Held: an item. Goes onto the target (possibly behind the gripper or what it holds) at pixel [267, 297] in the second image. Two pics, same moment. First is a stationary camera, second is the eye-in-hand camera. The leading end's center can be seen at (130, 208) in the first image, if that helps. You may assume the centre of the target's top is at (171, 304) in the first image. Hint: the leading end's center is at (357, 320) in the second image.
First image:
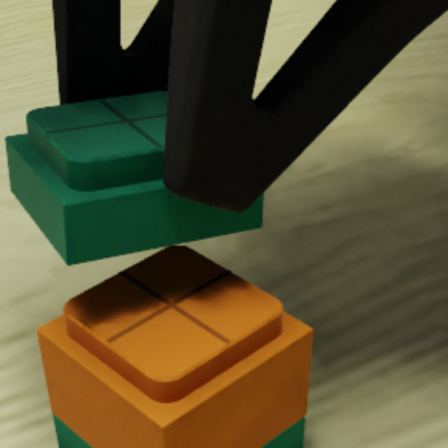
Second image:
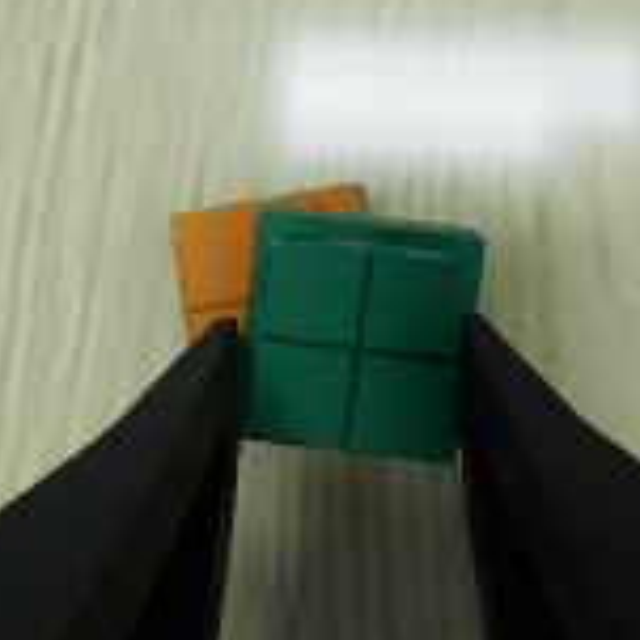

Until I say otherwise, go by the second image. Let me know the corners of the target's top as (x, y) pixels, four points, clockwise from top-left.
(174, 229), (334, 200), (363, 368), (198, 395)
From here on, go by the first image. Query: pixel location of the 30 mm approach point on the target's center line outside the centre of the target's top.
(162, 128)
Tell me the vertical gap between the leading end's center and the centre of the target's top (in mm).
9
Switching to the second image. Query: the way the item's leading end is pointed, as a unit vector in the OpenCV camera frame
[-0.03, -0.01, 1.00]
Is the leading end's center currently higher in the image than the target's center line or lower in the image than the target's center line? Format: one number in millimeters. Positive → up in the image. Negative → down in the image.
-2
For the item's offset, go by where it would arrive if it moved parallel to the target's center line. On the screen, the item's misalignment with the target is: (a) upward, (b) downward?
(b) downward
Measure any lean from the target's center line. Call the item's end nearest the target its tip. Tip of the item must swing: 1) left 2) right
2
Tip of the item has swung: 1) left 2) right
1
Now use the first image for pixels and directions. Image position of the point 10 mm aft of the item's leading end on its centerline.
(128, 148)
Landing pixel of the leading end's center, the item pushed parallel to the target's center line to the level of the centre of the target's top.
(133, 254)
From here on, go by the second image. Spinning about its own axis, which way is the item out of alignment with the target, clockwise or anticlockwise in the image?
It's out clockwise.
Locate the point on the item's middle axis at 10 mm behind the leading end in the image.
(357, 339)
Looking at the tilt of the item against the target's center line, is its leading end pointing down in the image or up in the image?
up
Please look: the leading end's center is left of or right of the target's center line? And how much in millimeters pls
16 mm right
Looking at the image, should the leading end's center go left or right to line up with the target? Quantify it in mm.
16 mm left
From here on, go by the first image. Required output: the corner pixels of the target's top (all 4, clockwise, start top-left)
(52, 304), (178, 237), (293, 305), (163, 386)
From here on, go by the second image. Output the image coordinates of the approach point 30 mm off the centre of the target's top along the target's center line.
(216, 328)
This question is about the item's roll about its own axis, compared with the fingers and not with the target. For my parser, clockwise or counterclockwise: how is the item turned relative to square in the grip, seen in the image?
clockwise
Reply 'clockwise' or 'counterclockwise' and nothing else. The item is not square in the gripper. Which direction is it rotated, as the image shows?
clockwise
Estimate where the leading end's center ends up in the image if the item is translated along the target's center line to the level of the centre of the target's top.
(362, 311)
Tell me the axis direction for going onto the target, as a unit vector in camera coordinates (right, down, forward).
[0.08, 0.10, 0.99]
